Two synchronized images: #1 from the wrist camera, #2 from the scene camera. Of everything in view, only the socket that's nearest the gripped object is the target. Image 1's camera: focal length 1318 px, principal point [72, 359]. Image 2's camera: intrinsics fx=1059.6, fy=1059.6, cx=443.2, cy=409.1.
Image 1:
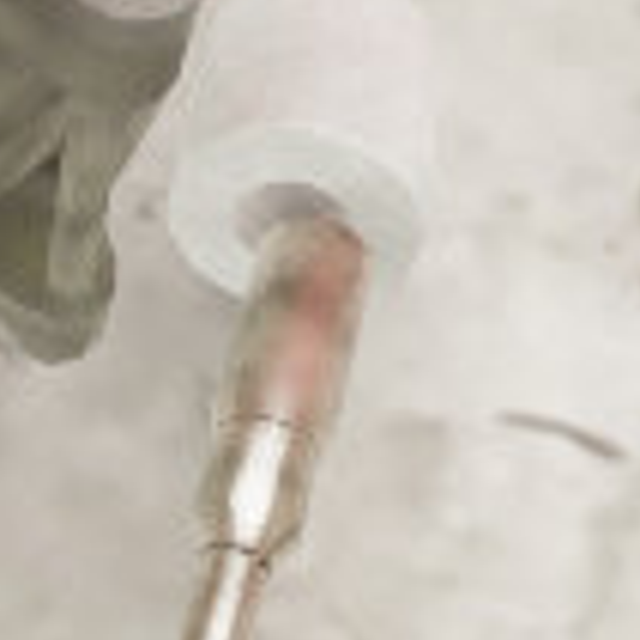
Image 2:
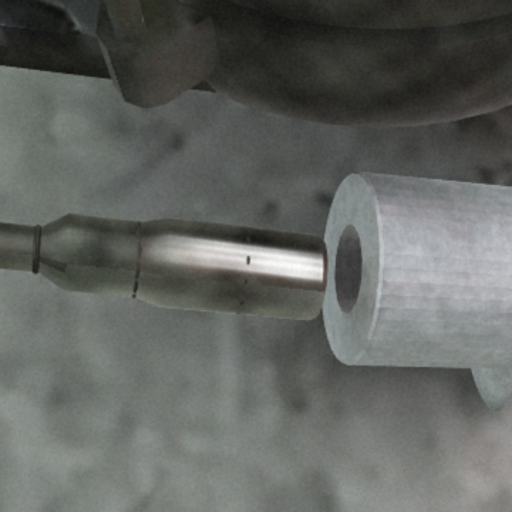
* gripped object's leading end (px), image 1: [317, 255]
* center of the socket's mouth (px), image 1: [291, 225]
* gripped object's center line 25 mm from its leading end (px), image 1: [275, 412]
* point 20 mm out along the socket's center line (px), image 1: [268, 342]
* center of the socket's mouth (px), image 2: [347, 269]
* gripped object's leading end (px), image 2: [317, 278]
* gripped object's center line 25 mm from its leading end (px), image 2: [169, 262]
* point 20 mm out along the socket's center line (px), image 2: [236, 262]
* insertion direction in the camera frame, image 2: [0.92, 0.01, 0.39]
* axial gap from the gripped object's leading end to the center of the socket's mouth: 6.7 mm
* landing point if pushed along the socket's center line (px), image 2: [354, 280]
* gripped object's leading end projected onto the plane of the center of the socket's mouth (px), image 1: [324, 217]
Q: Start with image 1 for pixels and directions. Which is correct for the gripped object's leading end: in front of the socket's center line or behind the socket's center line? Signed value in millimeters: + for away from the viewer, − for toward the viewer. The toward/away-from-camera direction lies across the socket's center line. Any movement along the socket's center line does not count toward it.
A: -2.5
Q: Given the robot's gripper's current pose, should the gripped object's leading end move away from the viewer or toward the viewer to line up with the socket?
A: away
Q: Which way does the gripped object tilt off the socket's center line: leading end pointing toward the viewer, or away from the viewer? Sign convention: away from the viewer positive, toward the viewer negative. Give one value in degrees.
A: -1
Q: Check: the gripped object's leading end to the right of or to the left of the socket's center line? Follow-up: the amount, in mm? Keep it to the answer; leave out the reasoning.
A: 4.0 mm right
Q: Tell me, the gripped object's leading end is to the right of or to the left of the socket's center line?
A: right
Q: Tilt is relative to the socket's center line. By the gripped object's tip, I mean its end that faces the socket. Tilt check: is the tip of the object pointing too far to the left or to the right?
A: right
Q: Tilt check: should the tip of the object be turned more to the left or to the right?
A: left
